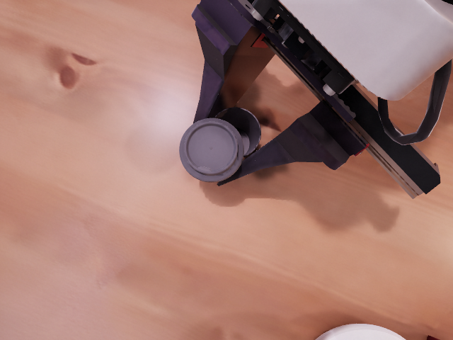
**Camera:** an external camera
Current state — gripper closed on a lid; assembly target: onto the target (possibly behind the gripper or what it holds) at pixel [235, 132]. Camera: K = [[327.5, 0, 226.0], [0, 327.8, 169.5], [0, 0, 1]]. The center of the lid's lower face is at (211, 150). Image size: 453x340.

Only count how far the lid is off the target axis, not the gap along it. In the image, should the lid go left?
No
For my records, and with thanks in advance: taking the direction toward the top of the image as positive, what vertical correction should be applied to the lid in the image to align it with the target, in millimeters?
+11.8 mm
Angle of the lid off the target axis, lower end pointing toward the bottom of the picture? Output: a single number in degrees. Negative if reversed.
+4
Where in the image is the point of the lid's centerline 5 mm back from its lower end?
(211, 148)
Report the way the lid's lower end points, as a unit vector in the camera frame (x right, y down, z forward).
[0.02, 0.16, 0.99]
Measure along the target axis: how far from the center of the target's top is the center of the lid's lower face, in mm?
Hard to tell from nearly end-on: probably 0 to 10 mm. A side view would help.
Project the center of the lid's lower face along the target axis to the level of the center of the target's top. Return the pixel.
(212, 152)
